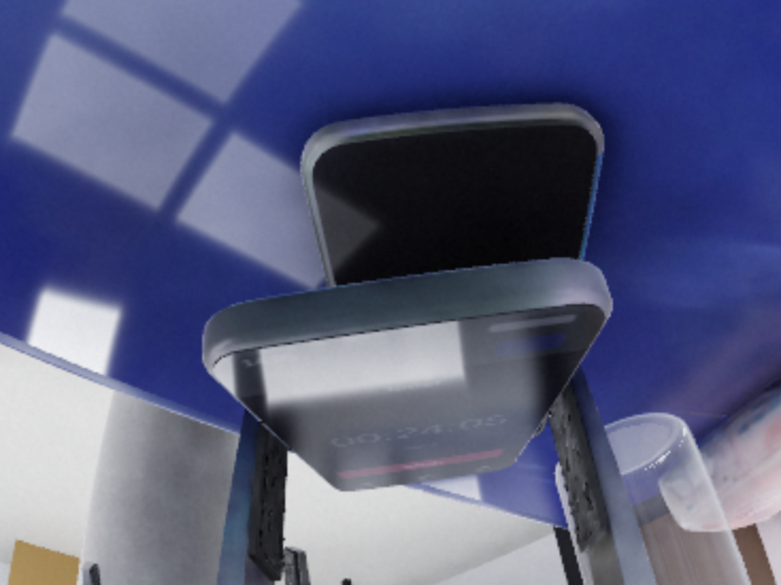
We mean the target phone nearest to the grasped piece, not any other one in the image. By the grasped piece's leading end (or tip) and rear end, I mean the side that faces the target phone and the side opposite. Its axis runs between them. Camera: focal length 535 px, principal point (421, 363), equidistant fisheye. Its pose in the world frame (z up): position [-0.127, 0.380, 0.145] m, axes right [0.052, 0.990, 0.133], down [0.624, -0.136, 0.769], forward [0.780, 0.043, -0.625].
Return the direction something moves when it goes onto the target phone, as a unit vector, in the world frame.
[0.00, 0.00, -1.00]
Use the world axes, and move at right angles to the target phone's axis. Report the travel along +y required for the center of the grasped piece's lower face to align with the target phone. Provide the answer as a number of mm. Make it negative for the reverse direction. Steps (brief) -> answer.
Move right ≈ 18.4 mm, along [-0.09, 1.00, 0.00]
Move farther from the camera ≈ 6.8 mm, along [1.00, 0.09, 0.00]
y: 18.4 × 1.0 + 6.8 × 0.09 = 19.0 mm
So: 19.0
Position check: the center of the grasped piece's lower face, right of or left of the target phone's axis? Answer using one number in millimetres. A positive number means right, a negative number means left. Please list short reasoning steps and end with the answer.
Leading end at (416, 408), target phone at (460, 339)
Gap along the axis ≈ 29.1 mm
Pushed straight on, it lands at (405, 336)
Its miss has a component of 54.4 px left
Scale that way ≈ 2.96 px/mm
Offset = 54.4 / 2.96 = 18.4 mm
So: -18.4
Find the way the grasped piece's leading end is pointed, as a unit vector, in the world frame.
[-0.28, 0.00, -0.96]
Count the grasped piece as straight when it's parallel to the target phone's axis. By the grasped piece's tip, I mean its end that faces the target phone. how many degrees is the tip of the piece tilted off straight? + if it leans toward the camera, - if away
+16°
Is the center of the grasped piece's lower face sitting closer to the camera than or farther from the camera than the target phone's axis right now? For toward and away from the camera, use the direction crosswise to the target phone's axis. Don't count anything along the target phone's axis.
Closer
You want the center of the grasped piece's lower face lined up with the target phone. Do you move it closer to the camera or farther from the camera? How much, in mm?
6.8 mm farther
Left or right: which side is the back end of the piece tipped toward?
Left
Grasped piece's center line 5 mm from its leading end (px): (418, 424)
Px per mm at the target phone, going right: 2.9
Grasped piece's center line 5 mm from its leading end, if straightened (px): (418, 422)
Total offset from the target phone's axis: 19.6 mm
